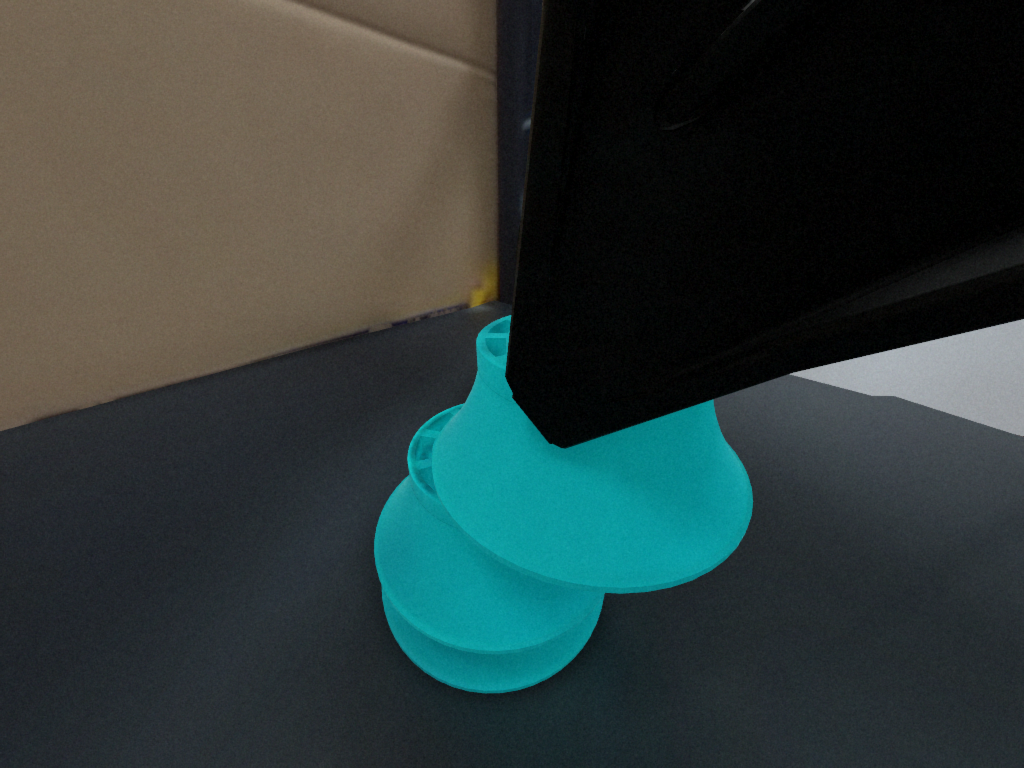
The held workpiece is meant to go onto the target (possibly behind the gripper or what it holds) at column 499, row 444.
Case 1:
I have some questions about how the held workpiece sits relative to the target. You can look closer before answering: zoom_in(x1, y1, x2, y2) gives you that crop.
zoom_in(310, 178, 900, 768)
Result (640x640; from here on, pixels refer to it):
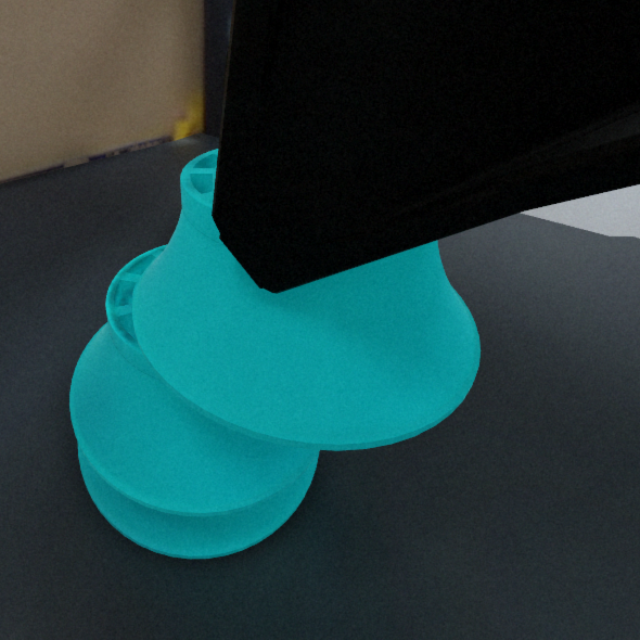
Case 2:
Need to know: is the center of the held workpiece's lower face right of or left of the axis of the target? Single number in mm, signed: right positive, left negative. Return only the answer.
+18.2
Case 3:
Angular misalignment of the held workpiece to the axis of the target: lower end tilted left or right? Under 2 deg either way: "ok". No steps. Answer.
right
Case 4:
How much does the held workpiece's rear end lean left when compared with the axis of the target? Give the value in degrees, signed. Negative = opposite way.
+3
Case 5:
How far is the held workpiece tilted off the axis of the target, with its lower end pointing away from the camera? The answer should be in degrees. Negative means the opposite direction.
-1
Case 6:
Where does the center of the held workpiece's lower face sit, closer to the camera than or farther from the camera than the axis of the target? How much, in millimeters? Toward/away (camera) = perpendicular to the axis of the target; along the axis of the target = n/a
3.4 mm closer
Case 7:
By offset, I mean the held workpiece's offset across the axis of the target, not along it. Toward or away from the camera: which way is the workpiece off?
Toward the camera
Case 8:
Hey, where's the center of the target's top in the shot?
(205, 289)
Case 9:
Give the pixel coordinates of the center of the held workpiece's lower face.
(292, 293)
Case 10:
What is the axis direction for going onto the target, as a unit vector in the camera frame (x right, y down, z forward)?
[-0.04, 0.88, 0.48]
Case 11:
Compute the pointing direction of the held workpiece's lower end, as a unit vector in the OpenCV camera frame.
[0.01, 0.89, 0.46]
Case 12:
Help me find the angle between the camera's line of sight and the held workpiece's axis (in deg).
53
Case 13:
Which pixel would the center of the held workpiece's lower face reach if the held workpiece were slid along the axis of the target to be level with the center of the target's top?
(290, 309)
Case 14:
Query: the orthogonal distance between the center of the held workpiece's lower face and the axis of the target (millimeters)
18.5
